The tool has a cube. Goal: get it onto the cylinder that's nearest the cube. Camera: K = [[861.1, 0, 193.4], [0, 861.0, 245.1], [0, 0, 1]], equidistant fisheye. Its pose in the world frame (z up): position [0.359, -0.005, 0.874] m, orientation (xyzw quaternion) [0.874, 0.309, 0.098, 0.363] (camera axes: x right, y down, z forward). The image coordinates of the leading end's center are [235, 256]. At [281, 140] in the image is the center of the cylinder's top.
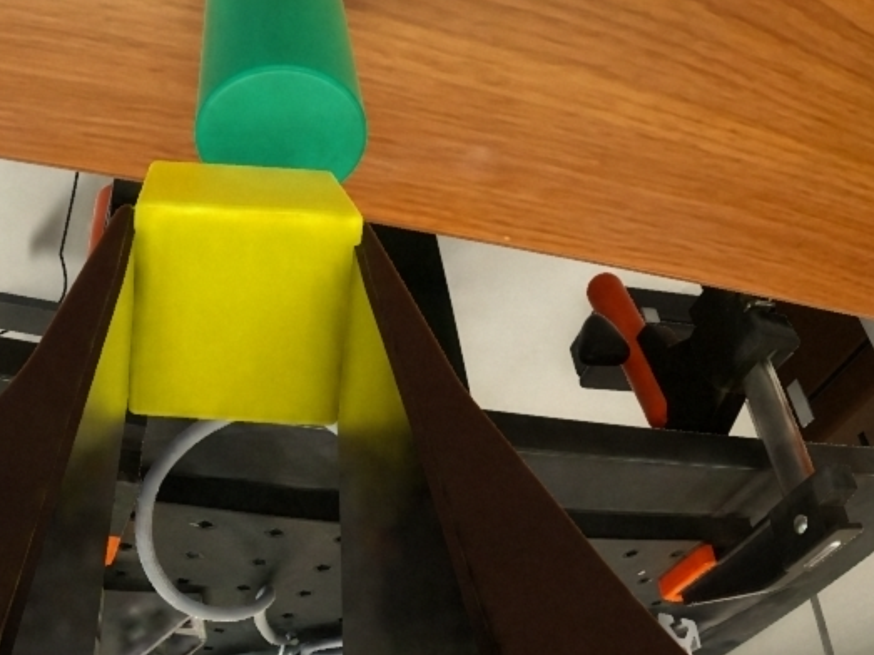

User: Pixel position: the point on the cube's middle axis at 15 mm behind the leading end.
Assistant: [237, 287]

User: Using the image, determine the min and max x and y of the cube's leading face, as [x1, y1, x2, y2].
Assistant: [142, 157, 333, 348]

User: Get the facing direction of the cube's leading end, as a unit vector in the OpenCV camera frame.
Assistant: [0.03, -0.29, 0.96]

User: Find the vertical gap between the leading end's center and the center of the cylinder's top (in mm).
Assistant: 18

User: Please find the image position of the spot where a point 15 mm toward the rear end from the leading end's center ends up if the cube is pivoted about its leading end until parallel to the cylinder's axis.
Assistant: [233, 327]

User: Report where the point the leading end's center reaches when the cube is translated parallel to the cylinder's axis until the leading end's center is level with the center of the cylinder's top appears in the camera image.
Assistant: [237, 183]

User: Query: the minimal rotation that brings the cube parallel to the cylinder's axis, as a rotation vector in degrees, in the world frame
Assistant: [22, 16, 0]

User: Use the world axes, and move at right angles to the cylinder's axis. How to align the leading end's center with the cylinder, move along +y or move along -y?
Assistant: +y

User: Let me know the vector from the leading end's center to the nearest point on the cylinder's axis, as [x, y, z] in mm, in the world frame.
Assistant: [-0.5, 12.2, 0.0]

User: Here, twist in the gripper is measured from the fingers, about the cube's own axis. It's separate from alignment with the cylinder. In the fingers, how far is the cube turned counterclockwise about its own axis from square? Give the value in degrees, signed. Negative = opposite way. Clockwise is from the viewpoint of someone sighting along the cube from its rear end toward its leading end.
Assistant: -1

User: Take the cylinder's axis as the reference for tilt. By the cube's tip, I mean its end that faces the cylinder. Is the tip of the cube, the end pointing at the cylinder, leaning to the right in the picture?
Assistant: No

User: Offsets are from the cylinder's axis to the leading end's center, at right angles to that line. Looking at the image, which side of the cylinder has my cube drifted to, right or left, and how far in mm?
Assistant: Left, 8 mm

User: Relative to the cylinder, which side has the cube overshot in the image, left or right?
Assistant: Left

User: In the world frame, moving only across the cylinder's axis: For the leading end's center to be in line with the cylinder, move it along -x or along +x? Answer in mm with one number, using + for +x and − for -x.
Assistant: 0

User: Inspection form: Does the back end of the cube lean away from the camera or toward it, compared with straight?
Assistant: The back end leans 27° toward the camera.

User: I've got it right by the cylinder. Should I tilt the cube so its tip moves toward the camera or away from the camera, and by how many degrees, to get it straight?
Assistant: Tip toward the camera, 27°

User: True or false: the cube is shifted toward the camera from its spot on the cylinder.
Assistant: False

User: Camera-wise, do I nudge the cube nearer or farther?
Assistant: nearer

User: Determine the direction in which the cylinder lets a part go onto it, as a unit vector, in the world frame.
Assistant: [0.00, 0.00, -1.00]
